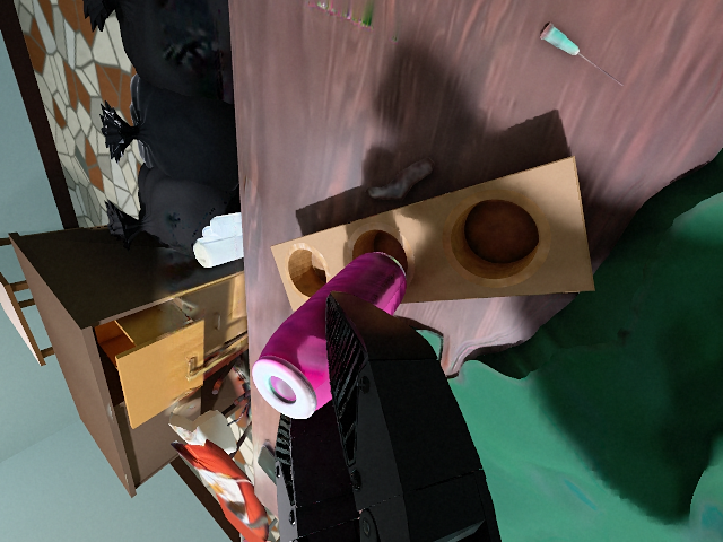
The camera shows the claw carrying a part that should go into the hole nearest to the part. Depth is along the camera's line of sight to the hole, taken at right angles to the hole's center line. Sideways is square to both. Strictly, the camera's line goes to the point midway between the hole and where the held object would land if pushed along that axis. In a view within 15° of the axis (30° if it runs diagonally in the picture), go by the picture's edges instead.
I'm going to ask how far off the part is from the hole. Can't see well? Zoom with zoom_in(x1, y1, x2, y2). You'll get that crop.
zoom_in(190, 160, 500, 470)
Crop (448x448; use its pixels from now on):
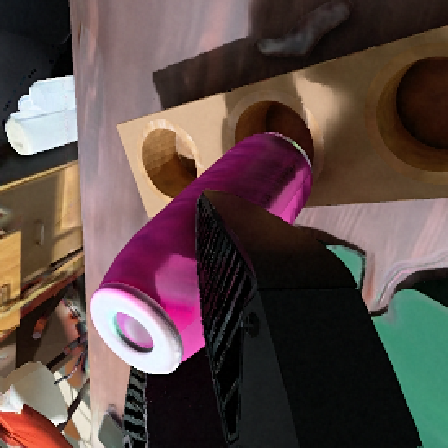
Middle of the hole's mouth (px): (272, 145)
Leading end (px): (275, 168)
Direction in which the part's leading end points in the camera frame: [0.43, -0.42, 0.80]
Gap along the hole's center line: 6.7 mm
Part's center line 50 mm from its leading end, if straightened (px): (210, 210)
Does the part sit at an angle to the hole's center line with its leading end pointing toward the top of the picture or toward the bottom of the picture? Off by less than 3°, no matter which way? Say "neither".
Up
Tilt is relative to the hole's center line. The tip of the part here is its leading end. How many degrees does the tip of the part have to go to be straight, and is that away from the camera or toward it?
2°, toward the camera
